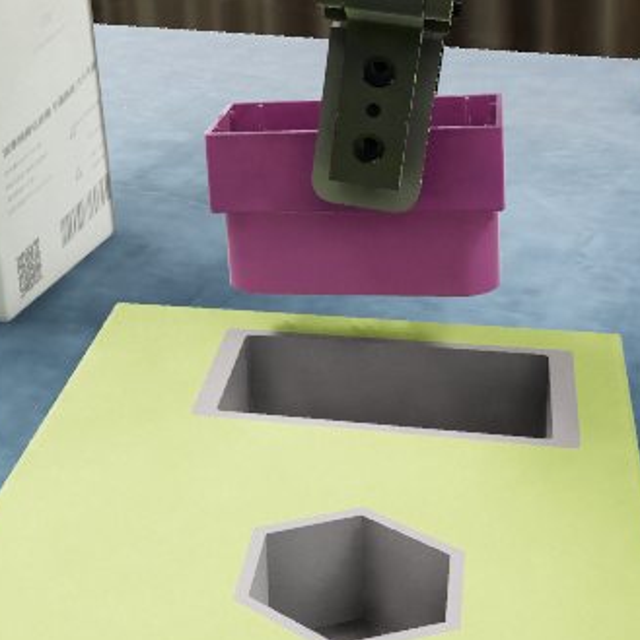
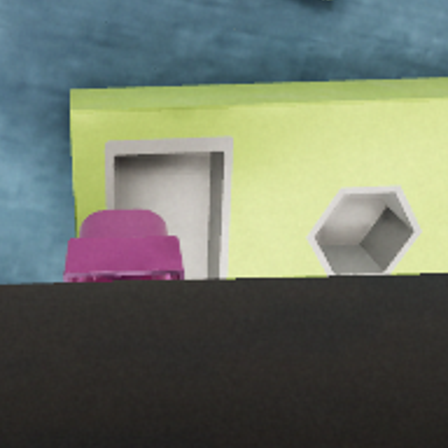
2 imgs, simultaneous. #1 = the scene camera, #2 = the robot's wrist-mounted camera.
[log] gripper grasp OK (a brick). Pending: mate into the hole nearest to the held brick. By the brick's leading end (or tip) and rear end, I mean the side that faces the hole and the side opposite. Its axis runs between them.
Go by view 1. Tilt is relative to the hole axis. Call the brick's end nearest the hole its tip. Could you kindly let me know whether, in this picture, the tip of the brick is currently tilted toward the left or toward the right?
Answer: The tip is tilted toward the right.

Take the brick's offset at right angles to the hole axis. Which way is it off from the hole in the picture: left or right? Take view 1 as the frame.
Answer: Left

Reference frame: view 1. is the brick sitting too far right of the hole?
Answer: no

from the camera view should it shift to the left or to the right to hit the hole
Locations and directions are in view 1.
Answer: to the right

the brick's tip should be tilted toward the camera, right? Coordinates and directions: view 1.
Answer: no

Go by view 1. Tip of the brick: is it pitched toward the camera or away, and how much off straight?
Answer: Toward, 3.9°

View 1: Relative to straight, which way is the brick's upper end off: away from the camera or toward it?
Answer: Its upper end is off away from the camera.

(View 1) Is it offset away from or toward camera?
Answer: Away
